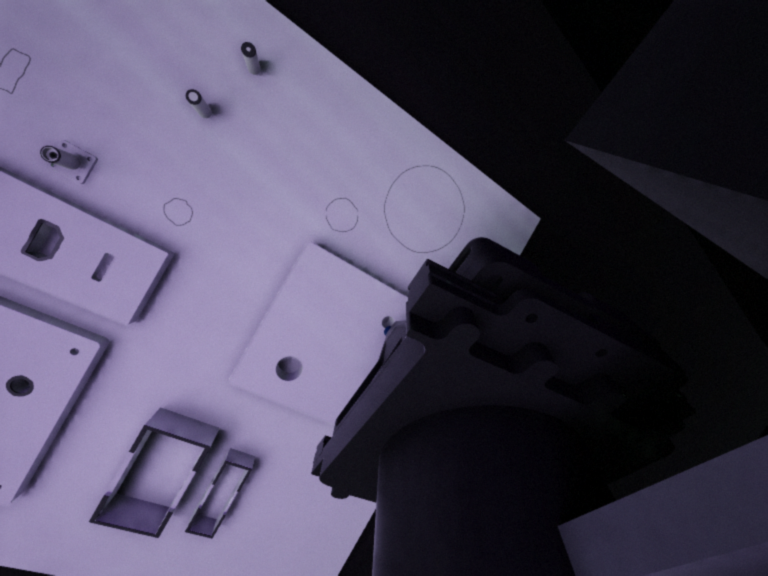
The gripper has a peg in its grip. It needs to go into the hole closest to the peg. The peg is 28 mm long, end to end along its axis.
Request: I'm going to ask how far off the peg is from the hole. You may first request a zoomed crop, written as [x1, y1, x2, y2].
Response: [340, 280, 440, 380]
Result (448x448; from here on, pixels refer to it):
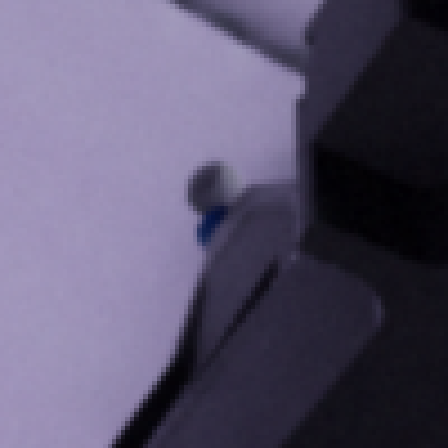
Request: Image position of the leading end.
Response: (219, 230)
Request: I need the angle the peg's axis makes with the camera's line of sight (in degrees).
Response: 22°
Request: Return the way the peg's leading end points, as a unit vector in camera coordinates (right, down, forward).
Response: [-0.30, -0.07, 0.95]
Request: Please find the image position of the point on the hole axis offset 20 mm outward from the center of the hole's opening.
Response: (251, 225)
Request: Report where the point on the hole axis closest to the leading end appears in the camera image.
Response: (219, 194)
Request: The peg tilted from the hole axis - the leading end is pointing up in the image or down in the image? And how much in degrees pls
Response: Can't tell exactly from this view: probably between 6° up and 53° down. A closer look or another angle would help.
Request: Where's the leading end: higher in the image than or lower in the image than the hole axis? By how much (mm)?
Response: Lower, 5.8 mm
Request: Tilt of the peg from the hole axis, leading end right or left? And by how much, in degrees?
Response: Can't tell exactly from this view: probably between 21° left and 38° right. I'd look again from closer, or from another side.
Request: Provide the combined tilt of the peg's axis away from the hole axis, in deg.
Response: 5°
